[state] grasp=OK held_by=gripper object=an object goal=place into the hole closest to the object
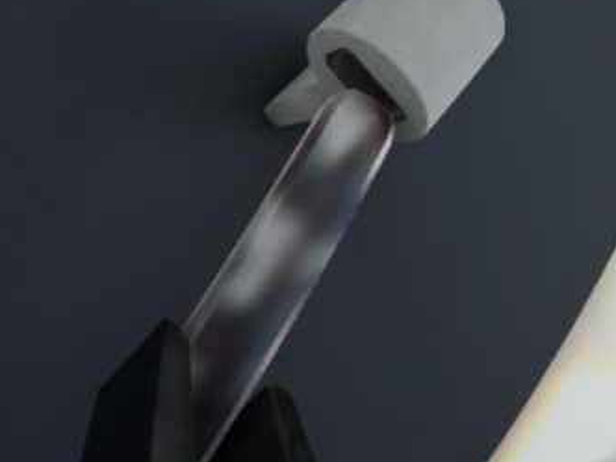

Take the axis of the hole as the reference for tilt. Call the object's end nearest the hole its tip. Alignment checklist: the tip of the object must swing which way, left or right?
right

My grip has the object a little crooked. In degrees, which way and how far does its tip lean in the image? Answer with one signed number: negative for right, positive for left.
13°

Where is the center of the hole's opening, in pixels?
(364, 87)

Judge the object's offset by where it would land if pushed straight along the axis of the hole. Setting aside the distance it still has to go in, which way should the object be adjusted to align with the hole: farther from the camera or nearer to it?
Nearer

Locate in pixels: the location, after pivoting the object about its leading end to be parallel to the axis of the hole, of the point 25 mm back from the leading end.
(301, 172)

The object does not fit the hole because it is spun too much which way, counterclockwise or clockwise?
counterclockwise

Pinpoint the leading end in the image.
(369, 101)

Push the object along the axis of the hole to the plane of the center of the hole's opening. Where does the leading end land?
(371, 98)

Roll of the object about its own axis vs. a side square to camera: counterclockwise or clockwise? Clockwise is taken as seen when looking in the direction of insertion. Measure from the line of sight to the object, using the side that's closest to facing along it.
clockwise

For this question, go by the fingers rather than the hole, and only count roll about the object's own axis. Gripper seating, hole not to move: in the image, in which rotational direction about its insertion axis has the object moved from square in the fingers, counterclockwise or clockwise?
Counterclockwise

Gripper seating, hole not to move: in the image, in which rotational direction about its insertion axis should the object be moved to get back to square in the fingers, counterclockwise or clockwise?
Clockwise

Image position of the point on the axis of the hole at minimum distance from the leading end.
(361, 90)

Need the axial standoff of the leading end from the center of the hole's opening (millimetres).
1.0

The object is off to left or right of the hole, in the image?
Right

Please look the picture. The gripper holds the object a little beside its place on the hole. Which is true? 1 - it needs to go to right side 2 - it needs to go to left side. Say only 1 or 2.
2

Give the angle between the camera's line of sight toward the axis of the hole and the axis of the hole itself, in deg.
63

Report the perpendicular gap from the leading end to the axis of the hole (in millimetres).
3.6
